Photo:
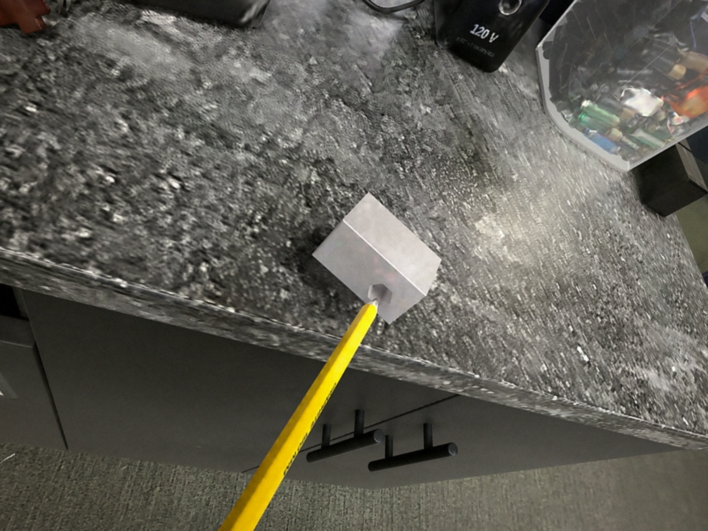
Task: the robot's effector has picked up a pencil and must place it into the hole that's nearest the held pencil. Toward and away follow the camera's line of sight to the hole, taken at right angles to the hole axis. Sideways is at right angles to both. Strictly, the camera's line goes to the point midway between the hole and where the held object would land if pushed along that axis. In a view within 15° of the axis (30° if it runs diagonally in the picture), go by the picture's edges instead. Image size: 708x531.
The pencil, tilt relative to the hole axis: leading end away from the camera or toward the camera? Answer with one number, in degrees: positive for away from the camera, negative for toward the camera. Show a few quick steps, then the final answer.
Leading end at (376, 299)
50 mm back along its center line: (338, 362)
If it were straight, that would be at (335, 369)
The difference has a component of 7.7 px toward the camera
At about 1.72 px/mm, that's 7.7 / 1.72 = 4.5 mm
Its tail end leans asin(4.5 / 50) = 5° that way, so its leading end points away from the camera
=> 5

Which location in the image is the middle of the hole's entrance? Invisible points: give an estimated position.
(379, 294)

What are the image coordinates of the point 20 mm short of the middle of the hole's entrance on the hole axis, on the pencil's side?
(366, 318)

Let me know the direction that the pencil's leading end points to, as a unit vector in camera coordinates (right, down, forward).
[0.34, -0.42, 0.84]

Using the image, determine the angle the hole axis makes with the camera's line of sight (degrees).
39 degrees

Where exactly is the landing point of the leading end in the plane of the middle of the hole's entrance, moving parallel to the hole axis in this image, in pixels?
(380, 291)
